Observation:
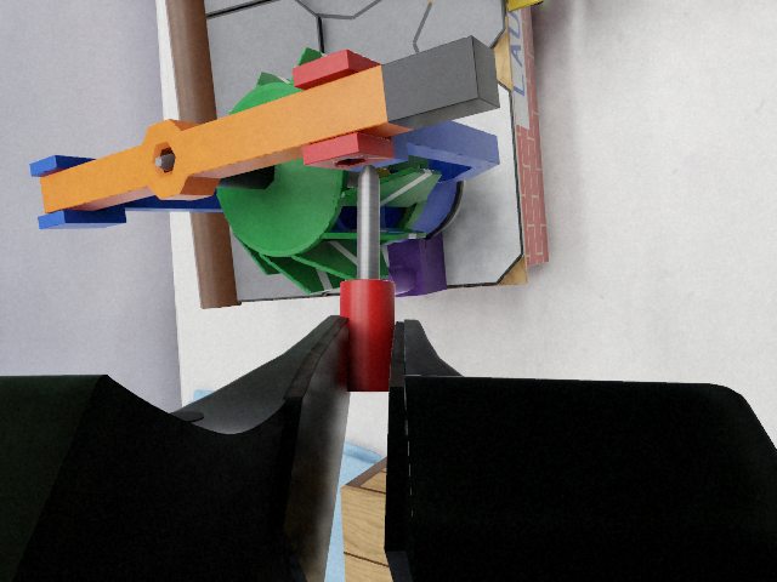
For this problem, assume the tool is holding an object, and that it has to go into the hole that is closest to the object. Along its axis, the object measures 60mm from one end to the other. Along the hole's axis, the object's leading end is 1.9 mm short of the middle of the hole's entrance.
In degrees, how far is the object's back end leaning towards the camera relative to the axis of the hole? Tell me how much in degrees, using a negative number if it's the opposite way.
11
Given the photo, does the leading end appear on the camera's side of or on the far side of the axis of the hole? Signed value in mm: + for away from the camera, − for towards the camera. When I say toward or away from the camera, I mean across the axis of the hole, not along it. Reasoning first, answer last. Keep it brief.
Leading end at [368, 166], hole at [350, 161]
Gap along the axis ≈ 1.9 mm
Pushed straight in, it lands at [368, 159]
Its miss has a component of 0.4 px towards the camera
Scale that way ≈ 0.64 px/mm
Offset = 0.4 / 0.64 = 0.6 mm
Answer: -0.6
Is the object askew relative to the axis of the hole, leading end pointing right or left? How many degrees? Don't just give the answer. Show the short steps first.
Leading end at [368, 166]
50 mm back along its center line: [367, 351]
If it were straight, that would be at [390, 348]
The difference has a component of 23.1 px left
At about 3.74 px/mm, that's 23.1 / 3.74 = 6.2 mm
Its back end leans asin(6.2 / 50) = 7° that way, so its leading end points right
Answer: right, 7°
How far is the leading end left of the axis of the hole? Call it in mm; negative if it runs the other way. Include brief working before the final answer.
Leading end at [368, 166], hole at [350, 161]
Gap along the axis ≈ 1.9 mm
Pushed straight in, it lands at [368, 159]
Its miss has a component of 18.2 px right
Scale that way ≈ 3.69 px/mm
Offset = 18.2 / 3.69 = 4.9 mm
Answer: -4.9
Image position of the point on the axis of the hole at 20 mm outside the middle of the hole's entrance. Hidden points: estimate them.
[358, 235]
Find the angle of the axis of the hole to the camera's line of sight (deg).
80°
